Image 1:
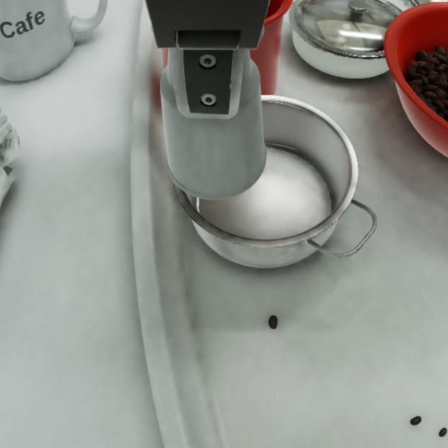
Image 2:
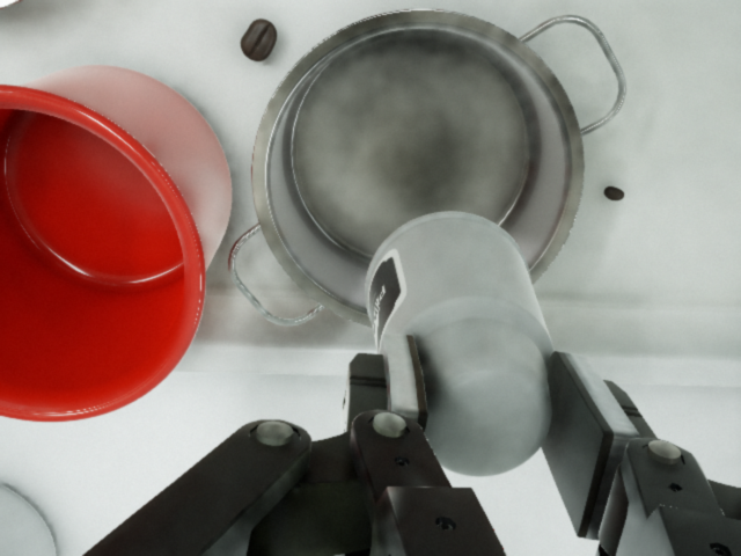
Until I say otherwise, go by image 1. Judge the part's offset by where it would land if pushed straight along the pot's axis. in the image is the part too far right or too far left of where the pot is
too far left

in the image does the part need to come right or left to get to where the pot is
right

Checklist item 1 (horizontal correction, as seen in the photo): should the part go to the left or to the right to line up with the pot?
Right

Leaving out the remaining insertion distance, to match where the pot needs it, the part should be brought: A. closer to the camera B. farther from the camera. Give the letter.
B
